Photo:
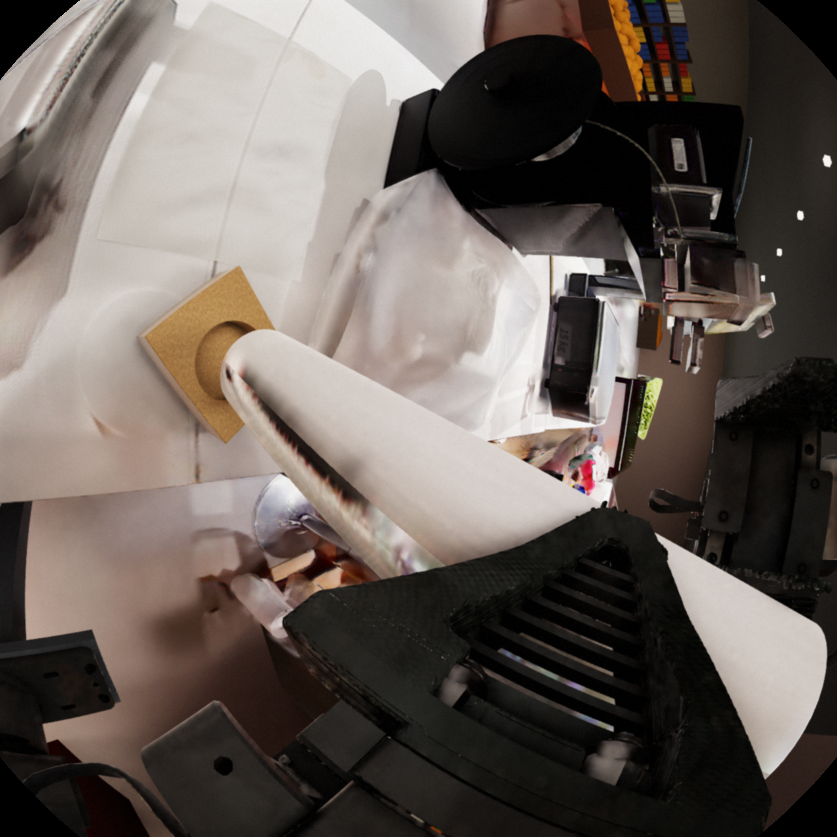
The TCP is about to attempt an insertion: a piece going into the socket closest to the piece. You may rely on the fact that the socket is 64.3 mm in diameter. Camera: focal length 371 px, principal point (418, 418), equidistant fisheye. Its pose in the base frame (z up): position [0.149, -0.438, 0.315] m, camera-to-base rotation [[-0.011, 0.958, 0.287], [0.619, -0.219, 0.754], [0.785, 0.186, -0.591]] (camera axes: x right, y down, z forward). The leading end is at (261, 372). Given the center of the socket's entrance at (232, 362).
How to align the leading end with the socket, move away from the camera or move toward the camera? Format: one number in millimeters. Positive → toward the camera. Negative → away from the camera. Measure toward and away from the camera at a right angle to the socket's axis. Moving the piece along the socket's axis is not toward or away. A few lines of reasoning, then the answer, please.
Leading end at (261, 372), socket at (232, 362)
Gap along the axis ≈ 37.6 mm
Pushed straight in, it lands at (239, 368)
Its miss has a component of 7.6 px away from the camera
Scale that way ≈ 1.13 px/mm
Offset = 7.6 / 1.13 = 6.7 mm
Answer: +6.7

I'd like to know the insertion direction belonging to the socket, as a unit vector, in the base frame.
[0.00, 0.00, -1.00]

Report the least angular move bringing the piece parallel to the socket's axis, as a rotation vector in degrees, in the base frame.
[-9, -10, 0]

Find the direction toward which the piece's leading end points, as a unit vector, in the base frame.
[-0.17, 0.15, -0.97]

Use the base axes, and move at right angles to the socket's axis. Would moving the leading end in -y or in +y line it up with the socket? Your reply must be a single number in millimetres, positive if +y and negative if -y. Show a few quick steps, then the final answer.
Move down in the image ≈ -3.4 mm, along [0.95, -0.30, 0.00]
Move away from the camera ≈ -6.7 mm, along [0.30, 0.95, 0.00]
y: -3.4 × -0.3 + -6.7 × 0.95 = -5.3 mm
Answer: -5.3

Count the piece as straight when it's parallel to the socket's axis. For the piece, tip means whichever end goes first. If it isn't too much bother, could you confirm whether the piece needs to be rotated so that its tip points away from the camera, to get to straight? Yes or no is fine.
No

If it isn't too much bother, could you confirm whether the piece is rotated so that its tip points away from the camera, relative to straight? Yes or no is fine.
Yes

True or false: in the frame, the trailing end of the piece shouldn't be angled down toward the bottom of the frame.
True

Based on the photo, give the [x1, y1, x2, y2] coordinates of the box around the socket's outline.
[194, 320, 268, 403]

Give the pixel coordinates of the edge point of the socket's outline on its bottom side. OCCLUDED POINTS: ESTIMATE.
(225, 403)

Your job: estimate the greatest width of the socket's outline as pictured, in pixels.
83 px

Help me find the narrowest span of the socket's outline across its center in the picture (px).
73 px

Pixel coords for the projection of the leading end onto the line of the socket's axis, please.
(254, 365)

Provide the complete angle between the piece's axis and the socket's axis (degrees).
13°
